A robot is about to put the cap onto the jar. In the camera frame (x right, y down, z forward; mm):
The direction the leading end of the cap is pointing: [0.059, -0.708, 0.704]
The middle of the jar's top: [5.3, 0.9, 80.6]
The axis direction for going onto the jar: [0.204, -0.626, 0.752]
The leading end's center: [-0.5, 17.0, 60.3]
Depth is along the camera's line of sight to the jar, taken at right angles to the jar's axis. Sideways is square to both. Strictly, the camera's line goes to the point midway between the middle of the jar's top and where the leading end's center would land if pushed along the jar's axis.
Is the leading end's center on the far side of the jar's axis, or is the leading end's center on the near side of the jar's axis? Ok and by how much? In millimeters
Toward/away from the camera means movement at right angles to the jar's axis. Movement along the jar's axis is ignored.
Near side, 1 mm
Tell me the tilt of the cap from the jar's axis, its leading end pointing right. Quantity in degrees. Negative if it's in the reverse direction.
-9
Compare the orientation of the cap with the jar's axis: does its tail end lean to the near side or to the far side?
Far side
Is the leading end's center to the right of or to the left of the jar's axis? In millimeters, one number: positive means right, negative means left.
0
